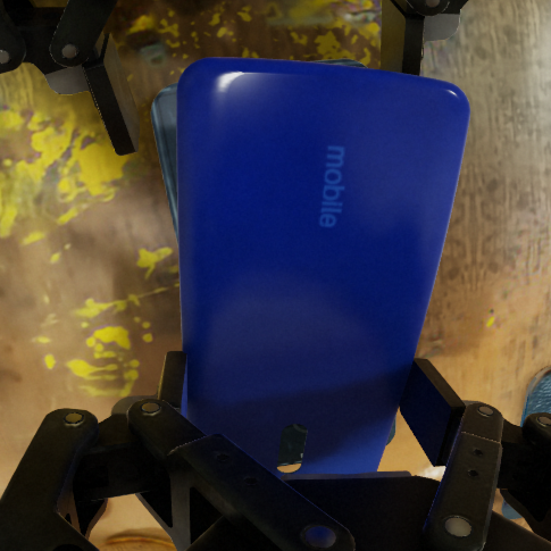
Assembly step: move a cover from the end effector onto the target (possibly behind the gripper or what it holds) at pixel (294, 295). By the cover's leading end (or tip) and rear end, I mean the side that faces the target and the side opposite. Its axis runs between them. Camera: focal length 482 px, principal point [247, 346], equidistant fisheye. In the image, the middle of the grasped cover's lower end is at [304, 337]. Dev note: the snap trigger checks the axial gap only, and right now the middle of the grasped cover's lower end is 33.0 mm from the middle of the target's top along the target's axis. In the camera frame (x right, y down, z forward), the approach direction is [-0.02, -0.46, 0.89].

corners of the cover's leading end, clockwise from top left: [177, 56], [473, 86], [368, 492], [191, 496]
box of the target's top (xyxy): [143, 55, 396, 474]
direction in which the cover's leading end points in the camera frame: [-0.04, -0.58, 0.81]
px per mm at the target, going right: 2.6
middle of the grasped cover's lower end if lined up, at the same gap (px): [305, 333]
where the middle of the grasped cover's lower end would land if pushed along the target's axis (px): [294, 299]
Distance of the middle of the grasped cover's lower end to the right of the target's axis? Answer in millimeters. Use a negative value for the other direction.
-1
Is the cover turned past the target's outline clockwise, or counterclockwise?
clockwise
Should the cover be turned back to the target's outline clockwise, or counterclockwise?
counterclockwise
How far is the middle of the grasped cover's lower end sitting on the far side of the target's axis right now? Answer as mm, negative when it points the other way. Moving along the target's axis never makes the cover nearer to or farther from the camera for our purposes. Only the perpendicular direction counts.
1
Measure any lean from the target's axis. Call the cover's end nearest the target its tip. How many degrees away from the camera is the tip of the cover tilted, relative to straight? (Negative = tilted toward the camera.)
-8.3°
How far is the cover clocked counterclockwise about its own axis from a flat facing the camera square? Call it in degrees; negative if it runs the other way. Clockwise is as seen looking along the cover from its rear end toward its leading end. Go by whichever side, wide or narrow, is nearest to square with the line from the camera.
-17.6
